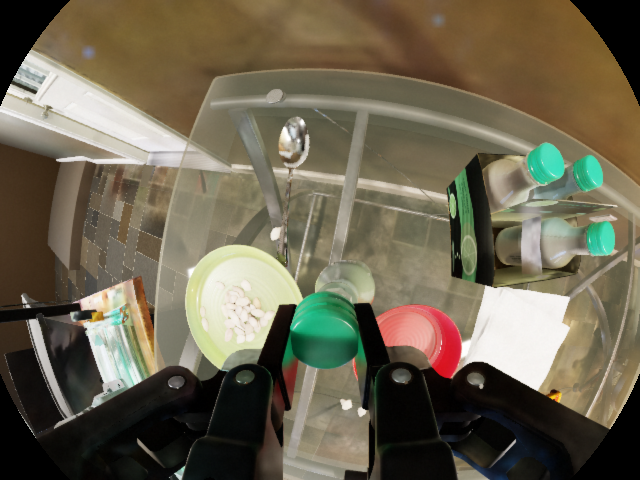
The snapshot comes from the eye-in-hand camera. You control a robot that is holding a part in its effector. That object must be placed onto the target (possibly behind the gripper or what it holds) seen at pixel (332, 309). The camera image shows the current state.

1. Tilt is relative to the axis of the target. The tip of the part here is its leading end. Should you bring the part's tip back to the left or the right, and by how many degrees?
The right, 9°
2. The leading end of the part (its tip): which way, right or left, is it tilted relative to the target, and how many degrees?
Left, 9°
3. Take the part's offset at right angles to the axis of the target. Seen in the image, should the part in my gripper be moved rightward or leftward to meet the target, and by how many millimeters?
Leftward, 2.2 mm
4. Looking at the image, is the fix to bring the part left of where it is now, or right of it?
The fix is to bring it left.
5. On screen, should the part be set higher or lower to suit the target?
lower
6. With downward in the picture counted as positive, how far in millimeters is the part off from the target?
-3.1 mm
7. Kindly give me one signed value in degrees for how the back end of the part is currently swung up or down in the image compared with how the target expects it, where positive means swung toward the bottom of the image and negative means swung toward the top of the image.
+14°
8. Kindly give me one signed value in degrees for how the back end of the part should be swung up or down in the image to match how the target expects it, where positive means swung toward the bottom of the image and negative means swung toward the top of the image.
-14°
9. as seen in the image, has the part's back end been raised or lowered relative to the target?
it's been lowered.
